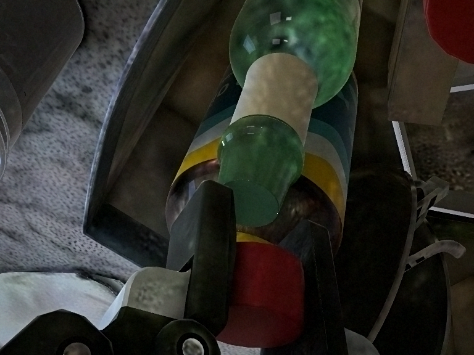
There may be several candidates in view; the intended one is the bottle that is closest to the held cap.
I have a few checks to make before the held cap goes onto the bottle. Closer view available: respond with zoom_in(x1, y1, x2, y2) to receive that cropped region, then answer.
zoom_in(180, 135, 400, 355)
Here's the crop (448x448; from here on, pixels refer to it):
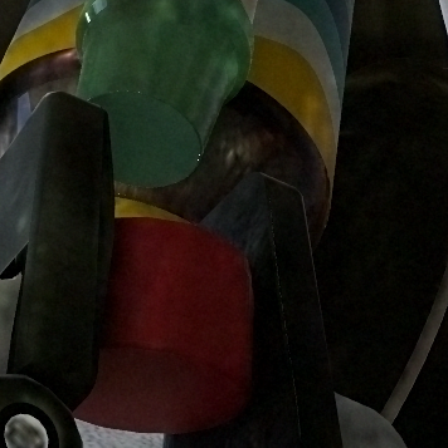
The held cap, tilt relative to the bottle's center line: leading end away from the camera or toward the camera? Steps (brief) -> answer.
If it were straight, the held cap would be seen about 53° from end-on
It's seen about 62° from end-on
Its tail end leans 62 - 53 = 9° away from the camera, so its leading end points toward the camera
=> Toward
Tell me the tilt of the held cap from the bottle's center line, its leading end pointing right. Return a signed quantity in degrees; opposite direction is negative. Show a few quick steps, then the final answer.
Leading end at (149, 269)
10 mm back along its center line: (141, 351)
If it were straight, that would be at (130, 343)
The difference has a component of 12.9 px right
At about 9.38 px/mm, that's 12.9 / 9.38 = 1.4 mm
Its tail end leans asin(1.4 / 10) = 8° that way, so its leading end points left
=> -8
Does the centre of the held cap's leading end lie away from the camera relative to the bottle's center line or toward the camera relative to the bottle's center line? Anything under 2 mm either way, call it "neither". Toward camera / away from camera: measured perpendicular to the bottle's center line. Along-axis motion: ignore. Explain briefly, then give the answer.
Leading end at (149, 269), bottle at (134, 141)
Gap along the axis ≈ 21.6 mm
Pushed straight on, it lands at (183, 137)
Its miss has a component of 17.4 px toward the camera
Scale that way ≈ 5.35 px/mm
Offset = 17.4 / 5.35 = 3.3 mm
=> Toward
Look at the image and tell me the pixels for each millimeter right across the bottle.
7.7
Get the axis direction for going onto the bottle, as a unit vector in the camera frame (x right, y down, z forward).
[0.22, -0.66, 0.72]
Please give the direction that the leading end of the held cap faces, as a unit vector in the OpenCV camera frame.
[0.11, -0.78, 0.61]
